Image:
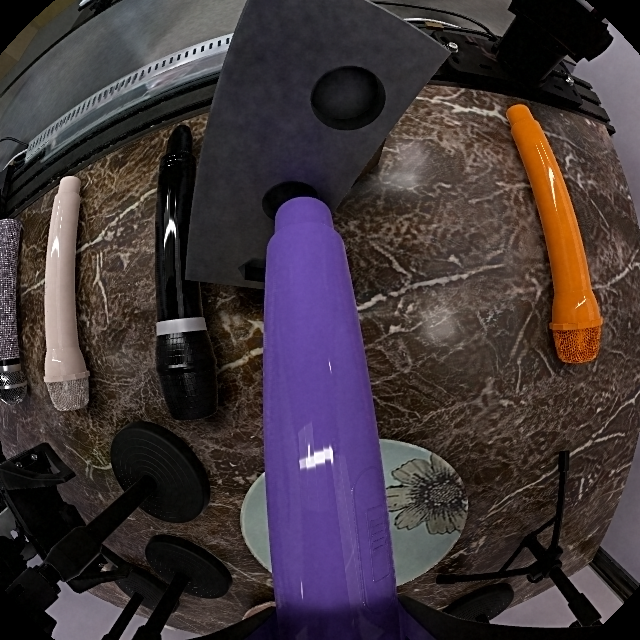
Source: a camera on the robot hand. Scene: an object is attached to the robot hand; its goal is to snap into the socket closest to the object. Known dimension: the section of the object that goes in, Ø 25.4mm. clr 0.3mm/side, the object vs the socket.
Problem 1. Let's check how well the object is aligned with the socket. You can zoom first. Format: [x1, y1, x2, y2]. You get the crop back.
[140, 70, 470, 400]
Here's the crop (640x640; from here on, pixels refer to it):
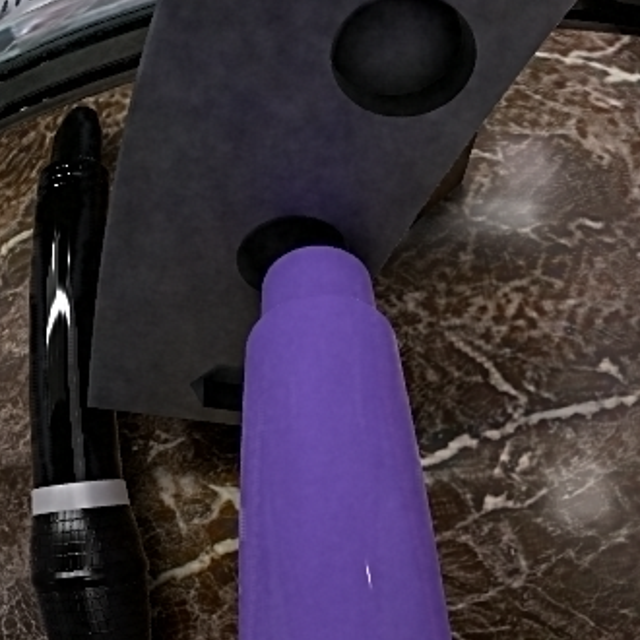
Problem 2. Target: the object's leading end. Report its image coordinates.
[316, 286]
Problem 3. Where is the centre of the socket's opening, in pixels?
[293, 259]
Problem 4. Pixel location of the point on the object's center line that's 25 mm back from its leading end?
[322, 364]
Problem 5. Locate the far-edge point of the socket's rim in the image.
[296, 298]
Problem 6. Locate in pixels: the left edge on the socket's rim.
[236, 265]
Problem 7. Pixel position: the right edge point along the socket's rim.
[349, 255]
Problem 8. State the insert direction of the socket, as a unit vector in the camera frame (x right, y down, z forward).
[-0.10, -0.90, 0.42]
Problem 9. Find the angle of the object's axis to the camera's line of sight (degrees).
40
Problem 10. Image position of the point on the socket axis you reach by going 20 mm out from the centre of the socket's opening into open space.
[297, 322]
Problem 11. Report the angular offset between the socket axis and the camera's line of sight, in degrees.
41
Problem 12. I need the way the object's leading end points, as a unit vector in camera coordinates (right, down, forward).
[-0.08, -0.87, 0.49]
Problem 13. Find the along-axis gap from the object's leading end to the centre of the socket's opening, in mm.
4
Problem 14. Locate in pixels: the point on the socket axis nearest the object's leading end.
[293, 271]
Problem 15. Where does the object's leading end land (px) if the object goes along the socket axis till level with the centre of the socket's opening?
[315, 274]
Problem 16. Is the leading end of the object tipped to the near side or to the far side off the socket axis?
far side
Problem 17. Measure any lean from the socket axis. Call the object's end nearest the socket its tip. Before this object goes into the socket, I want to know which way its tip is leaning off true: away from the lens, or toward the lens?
Away from the lens
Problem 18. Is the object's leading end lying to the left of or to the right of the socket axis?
right
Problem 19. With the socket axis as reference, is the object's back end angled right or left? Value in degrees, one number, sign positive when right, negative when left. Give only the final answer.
-1
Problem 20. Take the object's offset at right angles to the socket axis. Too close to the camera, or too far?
Too far.
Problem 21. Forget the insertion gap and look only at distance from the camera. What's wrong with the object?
Too far from the camera.
